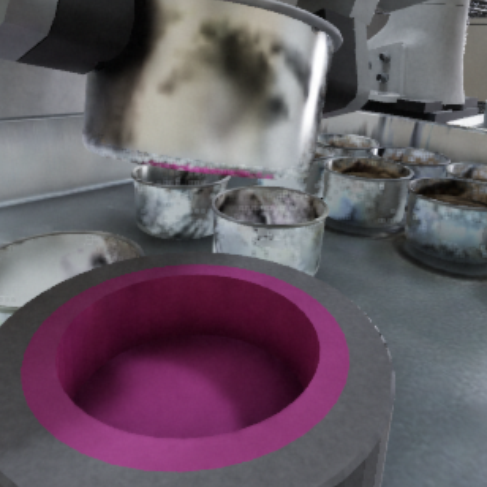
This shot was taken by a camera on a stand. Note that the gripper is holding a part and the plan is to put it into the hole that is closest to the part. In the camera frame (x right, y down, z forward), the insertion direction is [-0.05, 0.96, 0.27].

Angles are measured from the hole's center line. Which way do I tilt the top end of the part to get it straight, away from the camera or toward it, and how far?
Toward the camera, 11 degrees
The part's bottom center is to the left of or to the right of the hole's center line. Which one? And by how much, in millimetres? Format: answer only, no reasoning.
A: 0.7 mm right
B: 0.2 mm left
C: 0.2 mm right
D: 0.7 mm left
A
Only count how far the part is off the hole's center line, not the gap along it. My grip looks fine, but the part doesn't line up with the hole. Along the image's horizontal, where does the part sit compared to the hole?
To the right of it.
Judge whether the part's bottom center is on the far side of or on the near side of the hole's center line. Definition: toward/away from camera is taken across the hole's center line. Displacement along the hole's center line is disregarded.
far side
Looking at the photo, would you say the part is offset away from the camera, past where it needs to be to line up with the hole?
Yes
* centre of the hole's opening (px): (192,335)
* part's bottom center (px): (199,163)
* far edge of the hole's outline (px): (194,274)
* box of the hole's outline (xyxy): [55, 274, 320, 437]
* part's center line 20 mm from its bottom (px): (213,48)
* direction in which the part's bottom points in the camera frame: [-0.13, 0.99, 0.08]
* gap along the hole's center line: 26.4 mm
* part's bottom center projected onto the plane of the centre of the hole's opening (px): (197,297)
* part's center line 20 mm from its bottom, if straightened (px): (201,45)
